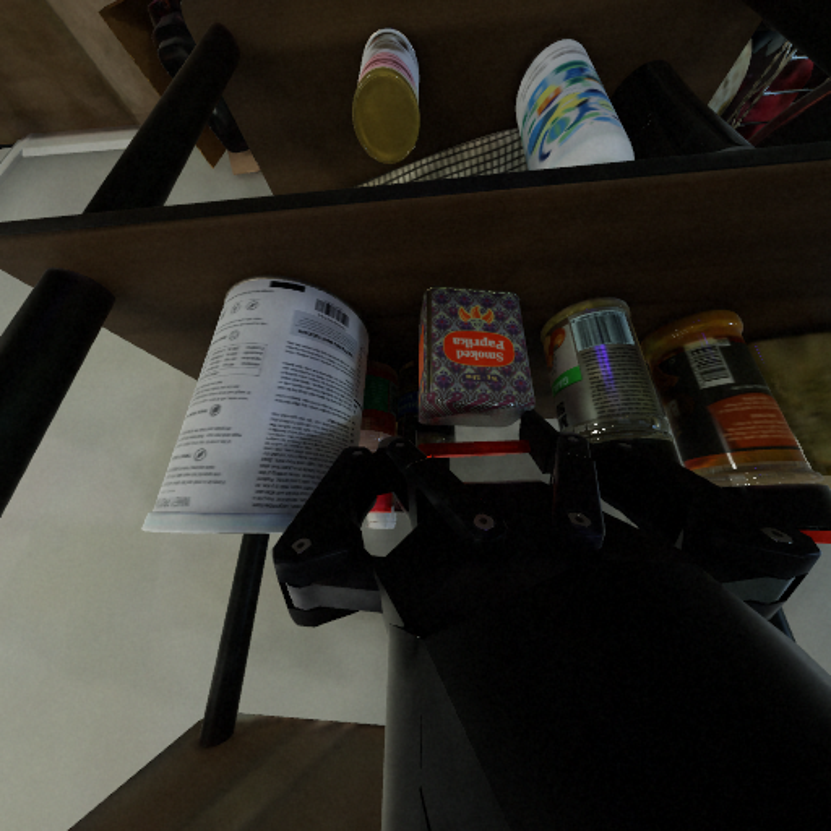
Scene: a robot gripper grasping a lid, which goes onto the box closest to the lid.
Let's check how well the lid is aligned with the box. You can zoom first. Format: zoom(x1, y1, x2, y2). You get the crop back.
zoom(320, 300, 580, 560)
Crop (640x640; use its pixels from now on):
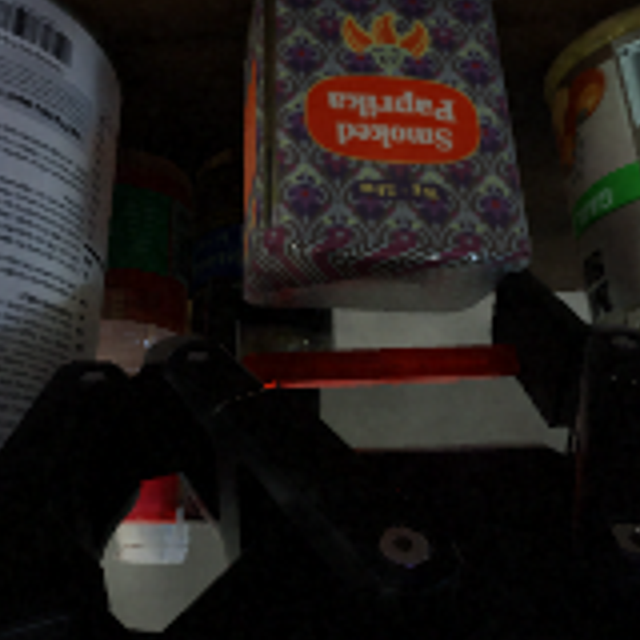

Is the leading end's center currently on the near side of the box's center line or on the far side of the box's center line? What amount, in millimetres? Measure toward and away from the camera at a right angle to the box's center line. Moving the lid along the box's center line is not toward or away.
Can't tell exactly from this view: somewhere between 5 mm to the far side and 17 mm to the far side. A closer look or another angle would help.

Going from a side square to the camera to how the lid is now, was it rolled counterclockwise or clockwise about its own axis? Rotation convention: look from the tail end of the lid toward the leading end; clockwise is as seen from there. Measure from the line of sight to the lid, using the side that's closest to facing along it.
Clockwise

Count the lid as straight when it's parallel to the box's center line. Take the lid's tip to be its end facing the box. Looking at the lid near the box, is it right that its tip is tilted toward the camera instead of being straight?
Yes

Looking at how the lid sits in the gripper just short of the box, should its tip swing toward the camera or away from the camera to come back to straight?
Its tip should swing 11° away from the camera.

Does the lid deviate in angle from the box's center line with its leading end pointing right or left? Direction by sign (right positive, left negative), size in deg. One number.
-1

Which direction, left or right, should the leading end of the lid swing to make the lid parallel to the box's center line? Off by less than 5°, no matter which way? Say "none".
none

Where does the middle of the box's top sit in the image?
[376, 281]

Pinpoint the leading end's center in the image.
[364, 355]

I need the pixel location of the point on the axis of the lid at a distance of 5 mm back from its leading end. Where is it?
[365, 376]

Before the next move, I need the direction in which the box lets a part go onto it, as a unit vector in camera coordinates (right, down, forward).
[0.01, -0.93, 0.36]

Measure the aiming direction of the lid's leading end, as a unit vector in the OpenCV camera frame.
[-0.04, -0.98, 0.19]

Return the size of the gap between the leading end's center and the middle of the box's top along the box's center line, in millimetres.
17

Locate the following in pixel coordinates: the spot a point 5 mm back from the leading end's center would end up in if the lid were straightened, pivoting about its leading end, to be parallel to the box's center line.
[365, 375]

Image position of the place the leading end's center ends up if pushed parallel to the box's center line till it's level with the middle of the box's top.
[360, 293]

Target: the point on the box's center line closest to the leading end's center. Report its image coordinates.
[380, 346]
